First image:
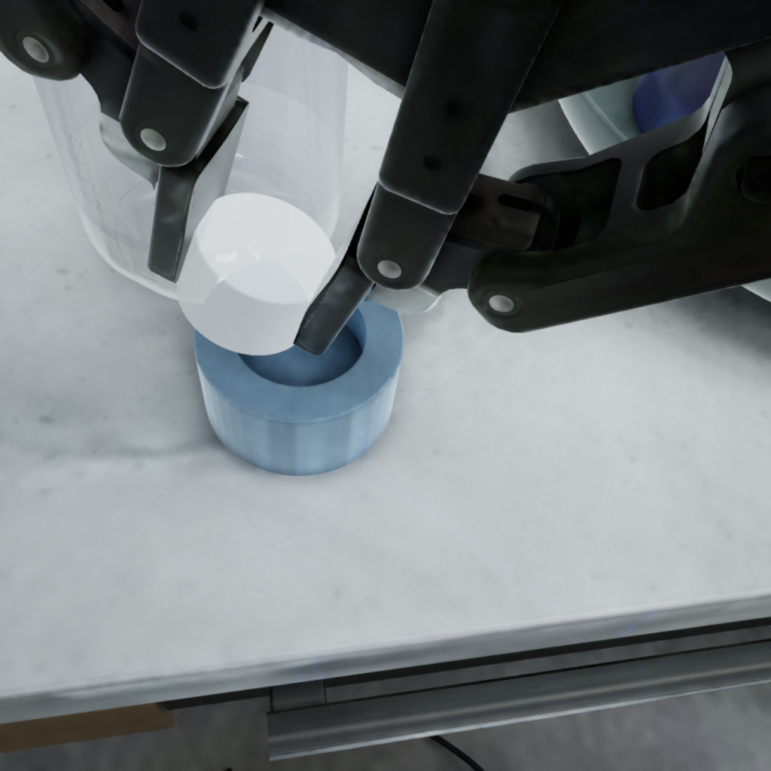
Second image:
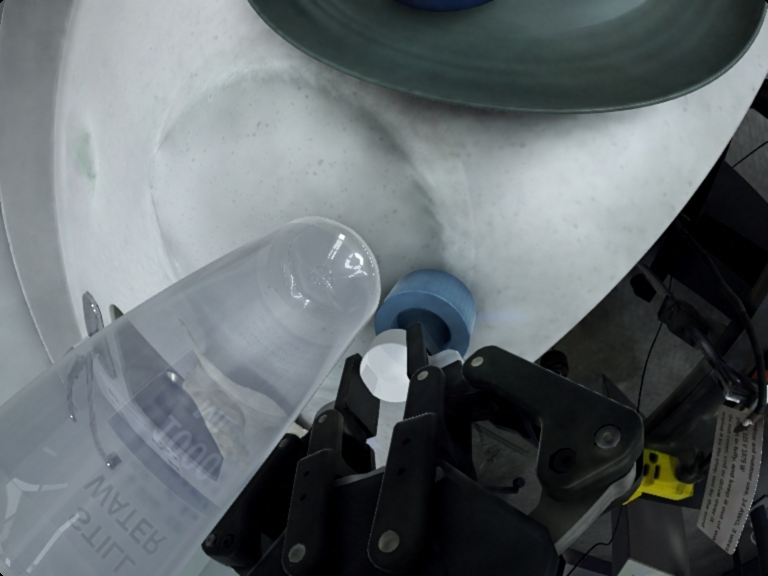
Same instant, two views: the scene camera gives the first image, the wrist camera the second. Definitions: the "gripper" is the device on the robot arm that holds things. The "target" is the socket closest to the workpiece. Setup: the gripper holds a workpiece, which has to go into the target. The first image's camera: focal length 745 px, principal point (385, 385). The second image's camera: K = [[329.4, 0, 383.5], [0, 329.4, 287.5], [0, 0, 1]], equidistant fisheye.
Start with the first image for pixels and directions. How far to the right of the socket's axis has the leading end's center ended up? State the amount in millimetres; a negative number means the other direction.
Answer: -12
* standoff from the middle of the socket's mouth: 9 mm

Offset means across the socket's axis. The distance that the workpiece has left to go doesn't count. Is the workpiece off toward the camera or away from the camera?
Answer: away from the camera

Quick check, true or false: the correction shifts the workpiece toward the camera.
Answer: True

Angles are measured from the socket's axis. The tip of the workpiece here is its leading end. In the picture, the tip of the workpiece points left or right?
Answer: left

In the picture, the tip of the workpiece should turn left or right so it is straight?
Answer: right
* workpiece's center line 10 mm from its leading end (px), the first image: (258, 269)
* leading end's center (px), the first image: (245, 299)
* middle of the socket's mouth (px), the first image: (300, 330)
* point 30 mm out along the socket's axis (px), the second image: (401, 375)
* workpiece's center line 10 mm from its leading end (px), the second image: (395, 366)
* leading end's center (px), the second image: (397, 357)
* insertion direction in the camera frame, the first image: [-0.09, 0.55, 0.83]
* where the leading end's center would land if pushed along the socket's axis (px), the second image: (403, 346)
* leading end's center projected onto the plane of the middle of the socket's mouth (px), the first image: (248, 325)
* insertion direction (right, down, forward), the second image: [0.35, -0.44, 0.83]
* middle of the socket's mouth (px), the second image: (420, 335)
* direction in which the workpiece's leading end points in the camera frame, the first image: [-0.41, 0.53, 0.75]
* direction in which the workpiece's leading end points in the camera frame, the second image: [0.16, -0.20, 0.97]
